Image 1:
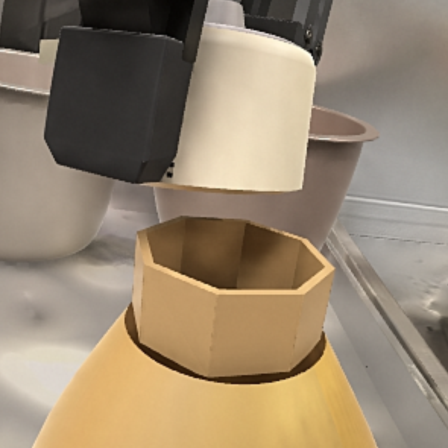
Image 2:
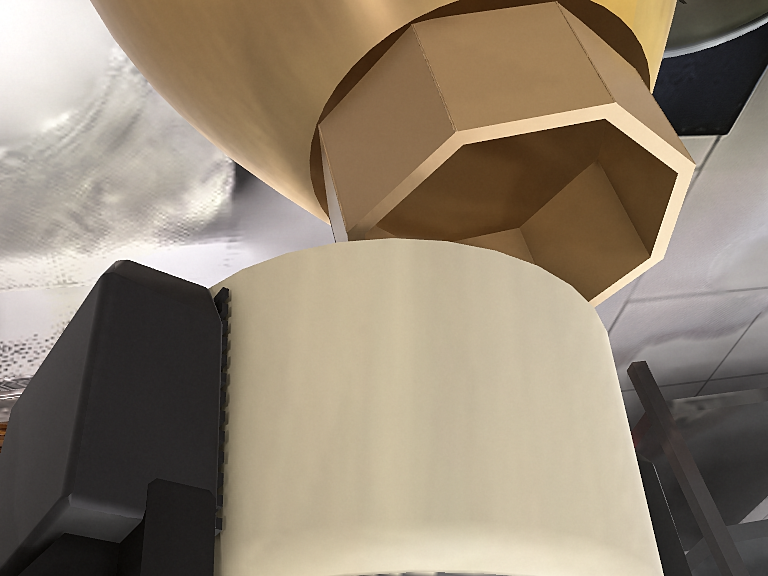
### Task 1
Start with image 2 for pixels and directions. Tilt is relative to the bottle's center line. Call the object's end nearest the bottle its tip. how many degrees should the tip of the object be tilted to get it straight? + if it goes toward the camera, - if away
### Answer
+3°
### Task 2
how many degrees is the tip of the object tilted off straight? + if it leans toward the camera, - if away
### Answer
-3°
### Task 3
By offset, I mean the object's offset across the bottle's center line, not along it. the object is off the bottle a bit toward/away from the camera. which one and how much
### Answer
away, 2 mm
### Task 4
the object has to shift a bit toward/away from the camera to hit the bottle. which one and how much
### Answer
toward, 2 mm
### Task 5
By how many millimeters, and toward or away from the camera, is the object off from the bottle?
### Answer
2 mm away from the camera.
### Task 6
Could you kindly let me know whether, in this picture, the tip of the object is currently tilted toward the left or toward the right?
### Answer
The tip is tilted toward the right.
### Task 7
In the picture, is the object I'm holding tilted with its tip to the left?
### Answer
No
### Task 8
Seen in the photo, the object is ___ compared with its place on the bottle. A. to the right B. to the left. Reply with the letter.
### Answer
B
